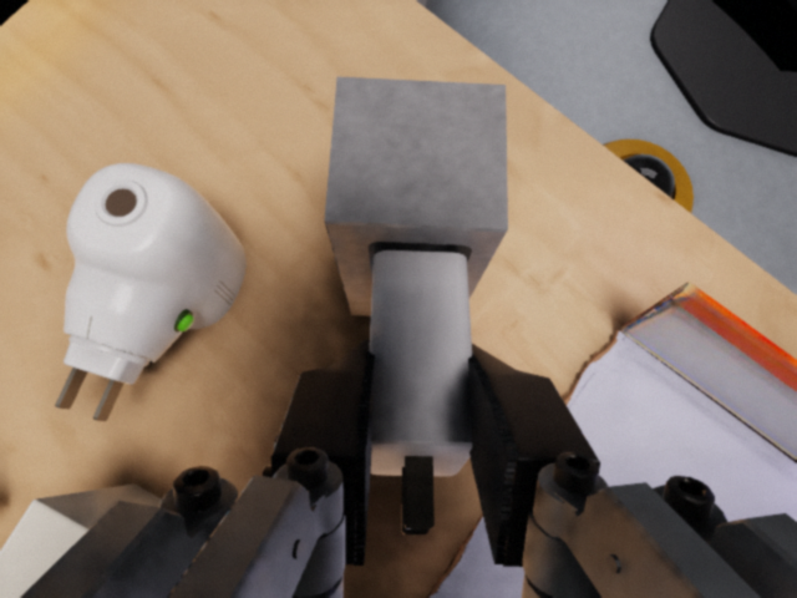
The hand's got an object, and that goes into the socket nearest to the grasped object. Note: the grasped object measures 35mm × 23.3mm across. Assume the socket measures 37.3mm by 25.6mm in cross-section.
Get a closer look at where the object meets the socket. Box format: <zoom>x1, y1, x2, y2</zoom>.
<zoom>240, 190, 640, 590</zoom>
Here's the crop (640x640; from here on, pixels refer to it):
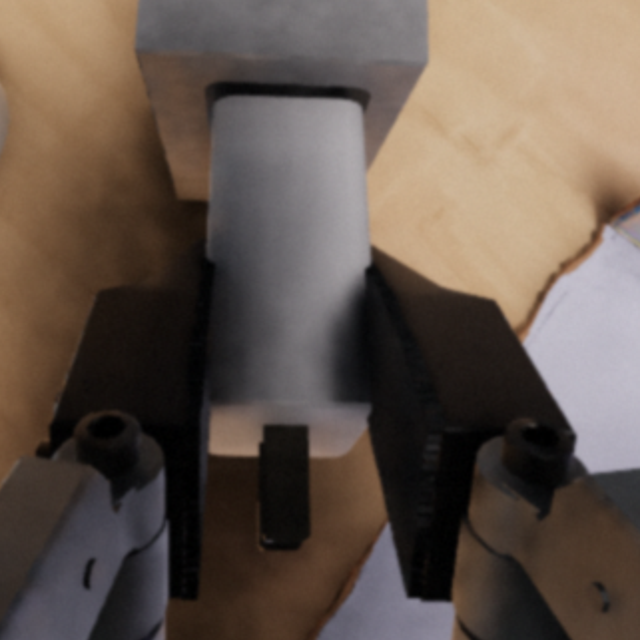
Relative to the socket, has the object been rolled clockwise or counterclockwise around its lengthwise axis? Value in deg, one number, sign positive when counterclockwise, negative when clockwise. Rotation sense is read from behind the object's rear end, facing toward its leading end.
-1
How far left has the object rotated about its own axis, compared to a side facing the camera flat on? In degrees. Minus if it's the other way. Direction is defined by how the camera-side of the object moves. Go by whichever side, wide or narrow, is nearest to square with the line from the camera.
-4
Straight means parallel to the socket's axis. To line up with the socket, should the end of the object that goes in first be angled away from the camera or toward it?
toward
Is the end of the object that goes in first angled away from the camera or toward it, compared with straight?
away
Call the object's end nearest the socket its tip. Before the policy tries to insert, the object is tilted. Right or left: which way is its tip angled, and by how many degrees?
Left, 2 degrees
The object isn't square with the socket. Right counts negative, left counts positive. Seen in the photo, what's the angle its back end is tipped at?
-2°
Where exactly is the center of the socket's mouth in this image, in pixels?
(282, 124)
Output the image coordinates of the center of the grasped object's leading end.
(281, 150)
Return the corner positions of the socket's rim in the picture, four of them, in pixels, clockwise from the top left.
(203, 80), (374, 88), (344, 159), (211, 153)
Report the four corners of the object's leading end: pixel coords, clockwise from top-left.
(213, 89), (366, 94), (336, 198), (212, 194)
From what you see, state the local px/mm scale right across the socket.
5.9
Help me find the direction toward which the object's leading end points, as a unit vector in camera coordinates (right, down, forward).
[0.01, -0.88, 0.48]
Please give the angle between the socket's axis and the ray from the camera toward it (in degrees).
71°
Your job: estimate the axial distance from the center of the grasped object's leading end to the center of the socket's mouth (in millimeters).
4.2 mm
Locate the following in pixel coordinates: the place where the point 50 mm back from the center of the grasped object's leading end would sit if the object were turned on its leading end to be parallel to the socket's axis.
(270, 459)
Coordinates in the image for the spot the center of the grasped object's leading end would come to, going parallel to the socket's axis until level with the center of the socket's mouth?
(282, 126)
